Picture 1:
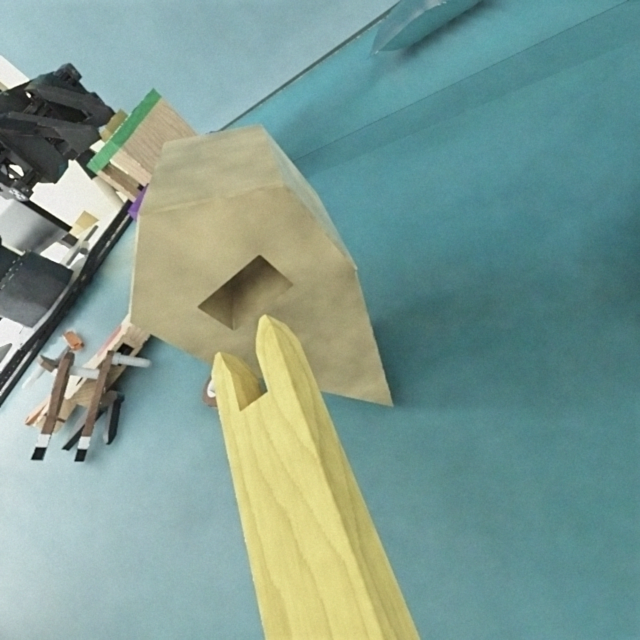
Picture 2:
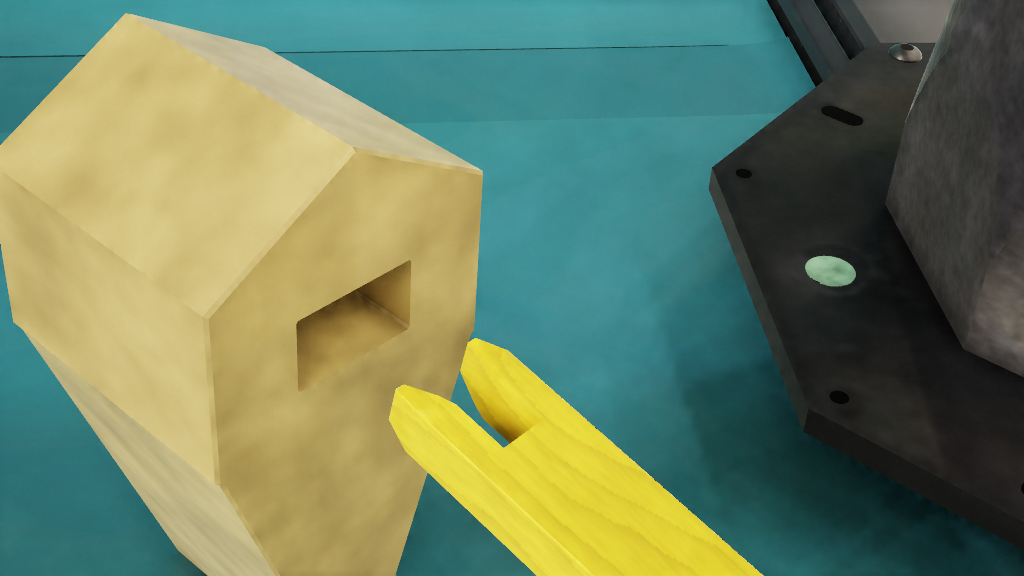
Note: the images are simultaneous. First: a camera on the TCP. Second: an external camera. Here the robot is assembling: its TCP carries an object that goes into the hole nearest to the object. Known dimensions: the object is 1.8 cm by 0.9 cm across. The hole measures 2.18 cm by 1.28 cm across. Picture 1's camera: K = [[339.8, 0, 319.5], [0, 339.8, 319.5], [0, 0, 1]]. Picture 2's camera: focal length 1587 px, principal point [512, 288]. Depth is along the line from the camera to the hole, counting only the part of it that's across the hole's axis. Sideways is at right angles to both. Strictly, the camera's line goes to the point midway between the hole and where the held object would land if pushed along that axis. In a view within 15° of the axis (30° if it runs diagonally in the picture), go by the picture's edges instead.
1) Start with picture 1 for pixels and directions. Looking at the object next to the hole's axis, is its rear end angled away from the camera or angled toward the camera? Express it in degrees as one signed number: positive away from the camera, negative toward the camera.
9

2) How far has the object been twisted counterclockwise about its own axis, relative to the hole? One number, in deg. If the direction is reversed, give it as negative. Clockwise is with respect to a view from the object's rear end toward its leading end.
2

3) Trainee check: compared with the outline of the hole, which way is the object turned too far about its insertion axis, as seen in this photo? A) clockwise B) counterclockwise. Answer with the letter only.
B
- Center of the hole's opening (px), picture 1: [245, 295]
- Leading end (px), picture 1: [249, 339]
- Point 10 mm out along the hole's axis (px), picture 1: [248, 321]
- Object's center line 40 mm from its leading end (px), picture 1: [310, 539]
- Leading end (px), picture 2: [431, 377]
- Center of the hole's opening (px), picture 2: [355, 325]
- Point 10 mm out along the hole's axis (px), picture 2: [403, 357]
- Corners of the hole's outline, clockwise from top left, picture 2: [296, 322], [411, 258], [409, 328], [298, 393]
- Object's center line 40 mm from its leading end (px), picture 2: [645, 571]
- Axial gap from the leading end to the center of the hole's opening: 15.7 mm
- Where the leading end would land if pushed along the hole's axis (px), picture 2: [355, 325]
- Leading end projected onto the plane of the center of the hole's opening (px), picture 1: [245, 295]

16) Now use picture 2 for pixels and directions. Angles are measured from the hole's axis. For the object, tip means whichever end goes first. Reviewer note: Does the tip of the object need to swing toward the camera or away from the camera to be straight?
The tip needs to swing 10° away from the camera.
